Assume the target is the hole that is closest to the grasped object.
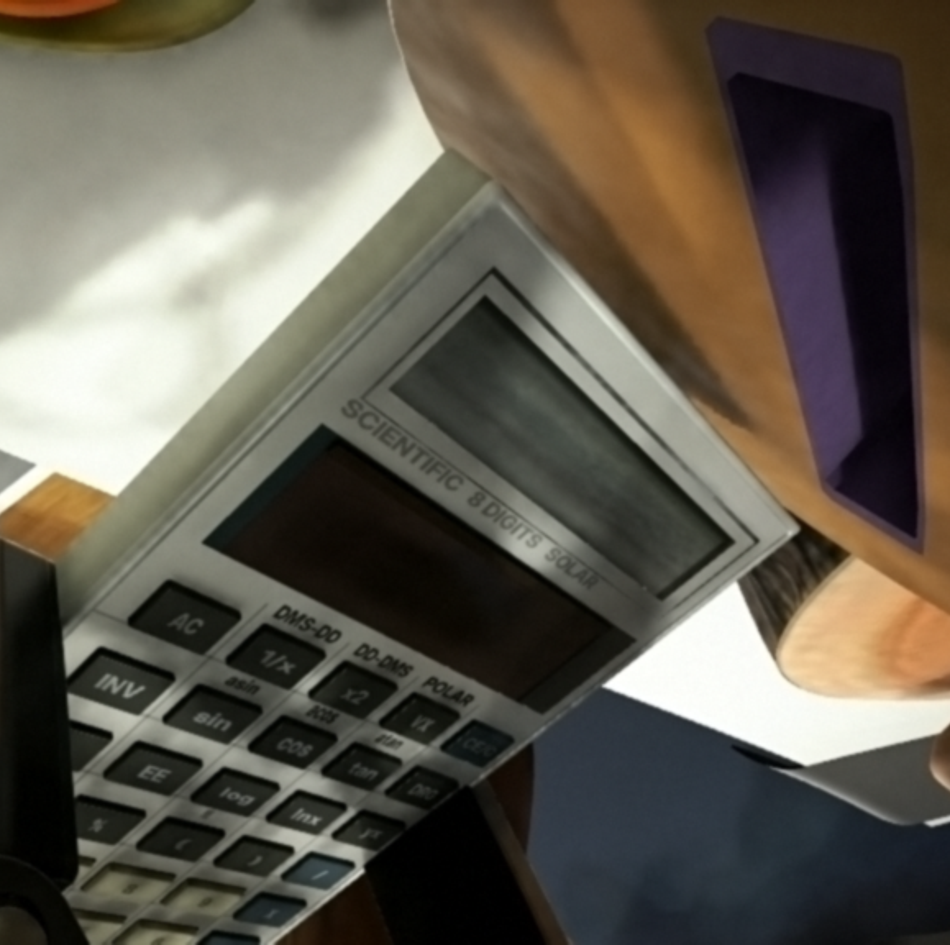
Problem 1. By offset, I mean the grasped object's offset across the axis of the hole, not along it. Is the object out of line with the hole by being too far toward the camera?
No

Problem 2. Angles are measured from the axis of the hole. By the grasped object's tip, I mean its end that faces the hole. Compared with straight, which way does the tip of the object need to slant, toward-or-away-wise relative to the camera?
Away from the camera

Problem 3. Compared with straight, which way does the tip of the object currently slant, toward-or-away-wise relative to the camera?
Toward the camera

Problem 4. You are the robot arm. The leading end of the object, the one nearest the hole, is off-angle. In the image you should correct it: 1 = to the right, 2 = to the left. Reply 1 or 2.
2

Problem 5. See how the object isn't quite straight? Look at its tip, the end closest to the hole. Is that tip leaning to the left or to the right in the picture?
Right

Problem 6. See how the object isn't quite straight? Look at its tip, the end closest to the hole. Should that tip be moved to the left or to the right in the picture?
Left

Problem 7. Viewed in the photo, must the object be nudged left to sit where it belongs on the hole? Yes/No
No

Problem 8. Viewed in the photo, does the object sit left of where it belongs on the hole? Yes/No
Yes
